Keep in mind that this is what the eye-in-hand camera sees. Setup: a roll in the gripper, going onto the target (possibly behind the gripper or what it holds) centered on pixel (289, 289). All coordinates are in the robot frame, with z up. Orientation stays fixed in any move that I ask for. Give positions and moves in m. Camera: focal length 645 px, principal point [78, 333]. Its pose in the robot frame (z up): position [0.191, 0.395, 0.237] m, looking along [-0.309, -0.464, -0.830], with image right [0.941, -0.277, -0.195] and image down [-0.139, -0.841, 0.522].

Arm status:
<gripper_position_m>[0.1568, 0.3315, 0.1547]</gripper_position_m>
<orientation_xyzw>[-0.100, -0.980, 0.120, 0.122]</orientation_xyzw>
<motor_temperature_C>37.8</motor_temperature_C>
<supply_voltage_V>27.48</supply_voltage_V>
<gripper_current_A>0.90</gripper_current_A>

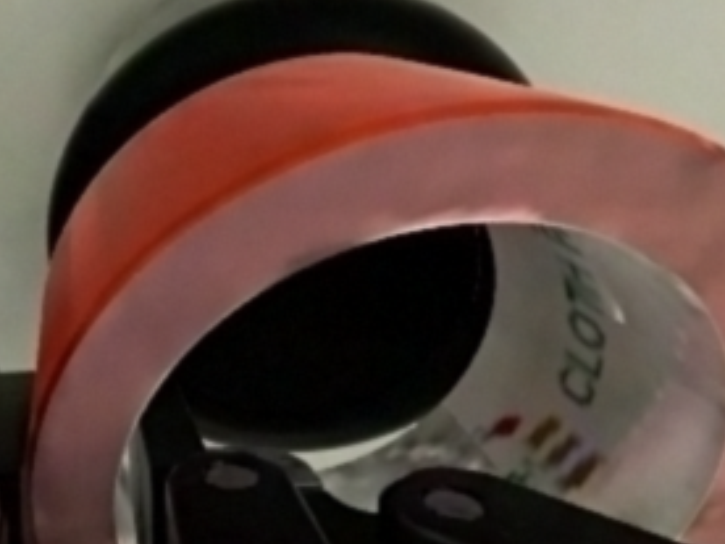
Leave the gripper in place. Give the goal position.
[0.1568, 0.3315, 0.1547]
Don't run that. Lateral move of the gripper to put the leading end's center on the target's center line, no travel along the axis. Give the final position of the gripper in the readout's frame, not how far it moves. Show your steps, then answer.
Now at [0.1568, 0.3315, 0.1547]
Move by [0.0002, -0.0020, 0.0000]
x: 0.1568 + 0.0002 = 0.1570
y: 0.3315 - 0.0020 = 0.3295
z: 0.1547 + 0.0000 = 0.1547
So: [0.1570, 0.3295, 0.1547]
